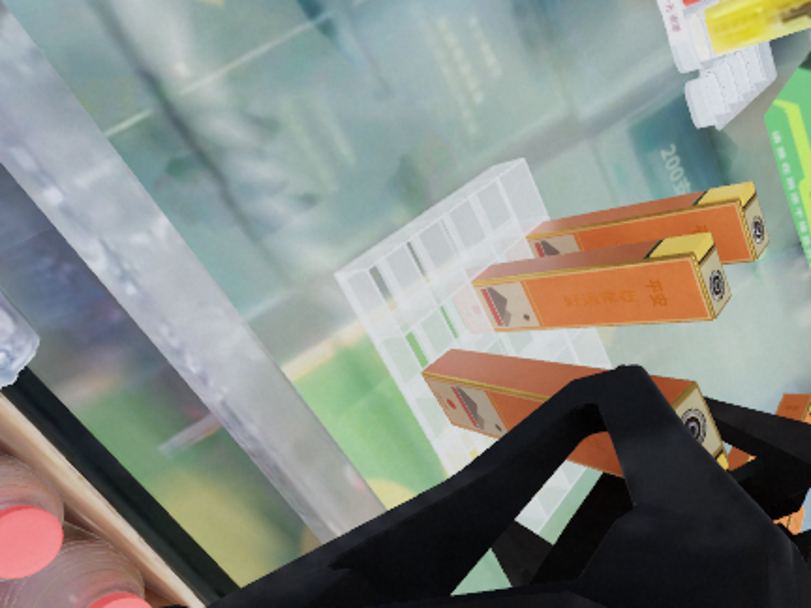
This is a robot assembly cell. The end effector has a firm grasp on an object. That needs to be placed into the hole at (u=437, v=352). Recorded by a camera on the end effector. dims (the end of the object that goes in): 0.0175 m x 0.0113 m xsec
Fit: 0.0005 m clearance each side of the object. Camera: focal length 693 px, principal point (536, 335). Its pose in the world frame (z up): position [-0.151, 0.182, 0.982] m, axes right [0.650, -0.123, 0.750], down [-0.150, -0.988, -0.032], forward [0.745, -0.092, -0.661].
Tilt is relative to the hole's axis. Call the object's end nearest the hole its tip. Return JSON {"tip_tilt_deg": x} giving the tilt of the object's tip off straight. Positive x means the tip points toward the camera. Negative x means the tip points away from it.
{"tip_tilt_deg": -12}

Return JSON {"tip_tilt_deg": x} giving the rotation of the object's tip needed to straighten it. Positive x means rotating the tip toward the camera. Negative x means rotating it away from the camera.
{"tip_tilt_deg": 12}

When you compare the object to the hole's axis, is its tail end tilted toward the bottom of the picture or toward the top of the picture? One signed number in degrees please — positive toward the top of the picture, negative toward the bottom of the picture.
-5

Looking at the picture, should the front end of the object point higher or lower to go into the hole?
lower

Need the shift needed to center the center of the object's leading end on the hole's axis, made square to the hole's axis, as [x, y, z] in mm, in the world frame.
[1.8, 8.9, 0.0]

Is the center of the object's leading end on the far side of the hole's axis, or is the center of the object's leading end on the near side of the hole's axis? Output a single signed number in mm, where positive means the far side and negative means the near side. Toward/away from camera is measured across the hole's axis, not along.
-0.2

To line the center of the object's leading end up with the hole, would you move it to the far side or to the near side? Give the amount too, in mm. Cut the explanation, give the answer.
0.2 mm to the far side

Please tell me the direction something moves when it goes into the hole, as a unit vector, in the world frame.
[0.00, 0.00, -1.00]

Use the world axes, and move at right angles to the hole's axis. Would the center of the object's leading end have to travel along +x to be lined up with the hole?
yes
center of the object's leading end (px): (451, 386)
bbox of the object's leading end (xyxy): [418, 346, 482, 426]
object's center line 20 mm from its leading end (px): (494, 396)
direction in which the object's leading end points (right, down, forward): [-0.60, -0.05, 0.80]
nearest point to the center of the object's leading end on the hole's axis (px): (452, 351)
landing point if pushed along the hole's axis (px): (436, 386)
